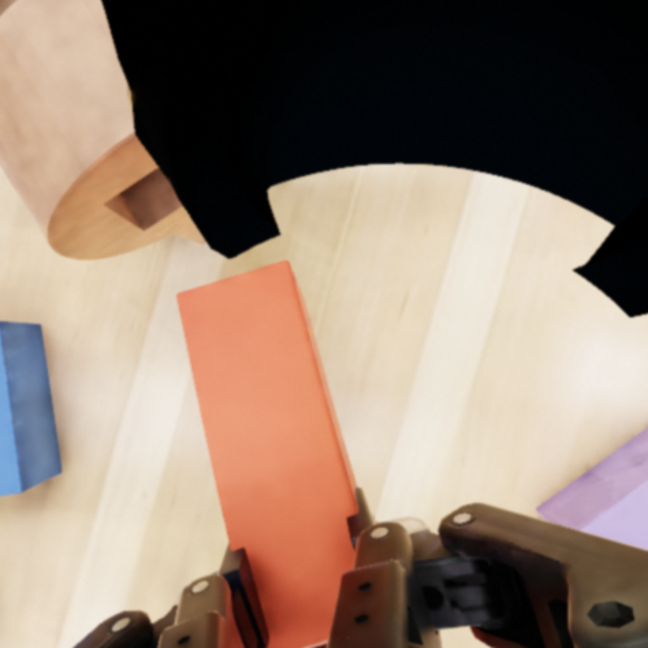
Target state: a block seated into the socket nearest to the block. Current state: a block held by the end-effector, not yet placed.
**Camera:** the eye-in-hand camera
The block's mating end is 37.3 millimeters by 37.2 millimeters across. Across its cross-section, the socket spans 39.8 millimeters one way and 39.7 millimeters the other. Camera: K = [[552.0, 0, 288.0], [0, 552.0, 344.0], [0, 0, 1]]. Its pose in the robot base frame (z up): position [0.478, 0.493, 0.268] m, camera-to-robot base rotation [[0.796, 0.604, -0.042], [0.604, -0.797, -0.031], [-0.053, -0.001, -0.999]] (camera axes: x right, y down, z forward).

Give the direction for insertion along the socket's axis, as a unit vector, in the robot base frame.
[-0.94, 0.35, 0.00]
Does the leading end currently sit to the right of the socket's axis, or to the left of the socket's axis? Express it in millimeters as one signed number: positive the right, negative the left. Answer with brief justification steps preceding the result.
Leading end at (244, 294), socket at (174, 187)
Gap along the axis ≈ 43.3 mm
Pushed straight in, it lands at (177, 188)
Its miss has a component of 1.7 px to the right
Scale that way ≈ 2.95 px/mm
Offset = 1.7 / 2.95 = 0.6 mm
Answer: 0.6
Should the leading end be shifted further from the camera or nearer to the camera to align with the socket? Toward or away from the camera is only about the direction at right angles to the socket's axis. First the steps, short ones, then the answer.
Leading end at (244, 294), socket at (174, 187)
Gap along the axis ≈ 43.3 mm
Pushed straight in, it lands at (177, 188)
Its miss has a component of 2.6 px further from the camera
Scale that way ≈ 1.11 px/mm
Offset = 2.6 / 1.11 = 2.3 mm
Answer: Nearer
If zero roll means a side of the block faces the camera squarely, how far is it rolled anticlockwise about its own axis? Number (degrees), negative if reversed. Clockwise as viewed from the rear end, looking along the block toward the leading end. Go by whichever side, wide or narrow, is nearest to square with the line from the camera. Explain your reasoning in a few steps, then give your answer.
Across its leading end, its midline runs from (193, 310) to (296, 278)
Square to the camera, that would run from (191, 308) to (297, 281)
So it's rolled about 8° anticlockwise
Answer: 8
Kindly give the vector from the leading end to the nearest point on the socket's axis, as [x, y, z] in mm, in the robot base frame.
[-0.2, -0.4, 2.4]
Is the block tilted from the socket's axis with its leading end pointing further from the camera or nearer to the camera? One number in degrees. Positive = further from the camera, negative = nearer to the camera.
14
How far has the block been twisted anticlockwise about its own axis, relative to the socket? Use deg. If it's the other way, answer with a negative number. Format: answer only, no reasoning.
0
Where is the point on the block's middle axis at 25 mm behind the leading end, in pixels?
(262, 364)
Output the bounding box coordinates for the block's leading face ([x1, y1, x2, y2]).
[174, 257, 303, 324]
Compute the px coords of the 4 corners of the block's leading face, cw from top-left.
(174, 293), (288, 257), (303, 296), (209, 324)
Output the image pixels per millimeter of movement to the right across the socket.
3.0
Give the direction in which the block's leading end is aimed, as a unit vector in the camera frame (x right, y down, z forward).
[-0.25, -0.93, 0.26]
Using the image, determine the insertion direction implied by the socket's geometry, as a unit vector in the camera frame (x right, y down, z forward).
[-0.54, -0.84, 0.03]
